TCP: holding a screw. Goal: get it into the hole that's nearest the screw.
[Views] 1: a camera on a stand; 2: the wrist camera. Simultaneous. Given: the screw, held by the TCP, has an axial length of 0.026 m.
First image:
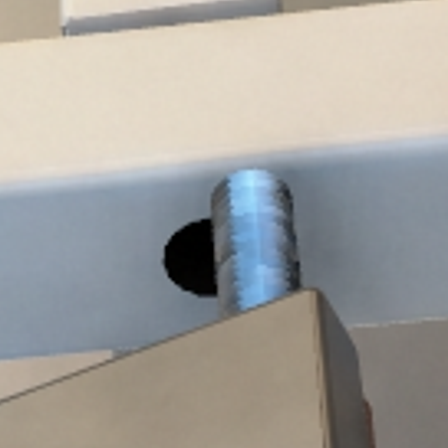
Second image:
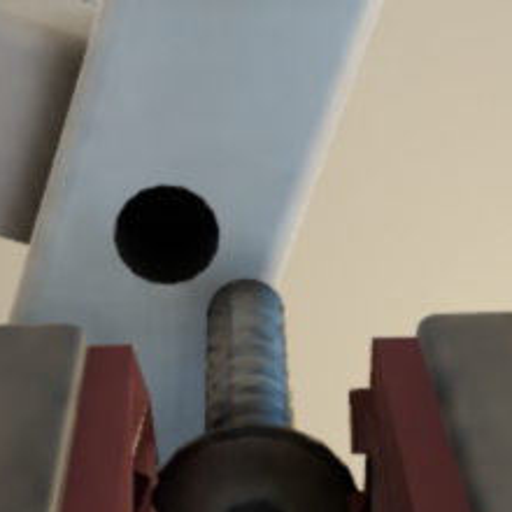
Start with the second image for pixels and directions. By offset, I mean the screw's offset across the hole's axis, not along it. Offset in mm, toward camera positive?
-4.3 mm

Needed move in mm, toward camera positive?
4.3 mm

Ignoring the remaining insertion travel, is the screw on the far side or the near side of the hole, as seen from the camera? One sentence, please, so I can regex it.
It is on the far side.

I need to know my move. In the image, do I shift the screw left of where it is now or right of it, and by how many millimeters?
Left of it, 4.8 mm

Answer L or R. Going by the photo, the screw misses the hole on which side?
R
